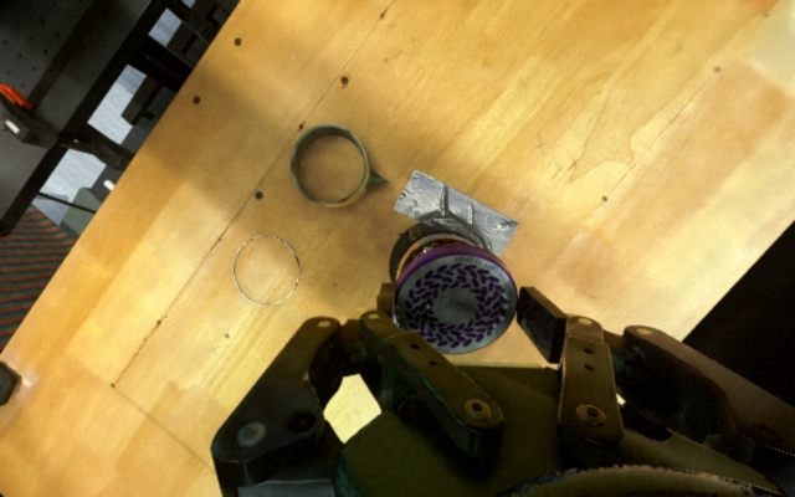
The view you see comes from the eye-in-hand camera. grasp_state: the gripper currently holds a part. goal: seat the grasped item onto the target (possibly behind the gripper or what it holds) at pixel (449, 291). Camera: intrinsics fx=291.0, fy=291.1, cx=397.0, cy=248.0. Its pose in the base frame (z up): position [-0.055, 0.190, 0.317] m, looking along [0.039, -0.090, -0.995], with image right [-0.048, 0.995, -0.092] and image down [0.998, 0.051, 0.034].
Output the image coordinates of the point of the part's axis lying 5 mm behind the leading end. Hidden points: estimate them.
[454, 303]
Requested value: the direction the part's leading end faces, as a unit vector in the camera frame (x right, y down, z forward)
[0.01, -0.41, 0.91]
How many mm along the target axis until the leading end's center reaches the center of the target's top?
Can't tell exactly when looking along the axis: about 4 to 24 mm. A look from the side would settle it.
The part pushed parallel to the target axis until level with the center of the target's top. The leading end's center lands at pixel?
[449, 291]
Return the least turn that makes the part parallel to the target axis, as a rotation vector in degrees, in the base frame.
[5, -22, 0]
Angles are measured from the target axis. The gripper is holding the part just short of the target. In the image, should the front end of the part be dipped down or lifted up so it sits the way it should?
down
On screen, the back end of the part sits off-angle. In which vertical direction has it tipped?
Down
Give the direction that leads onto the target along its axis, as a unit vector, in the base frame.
[0.00, 0.00, -1.00]
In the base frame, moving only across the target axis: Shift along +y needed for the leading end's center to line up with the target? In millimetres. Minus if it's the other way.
-0.4
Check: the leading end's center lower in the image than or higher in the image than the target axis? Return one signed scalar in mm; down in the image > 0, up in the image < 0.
0.5
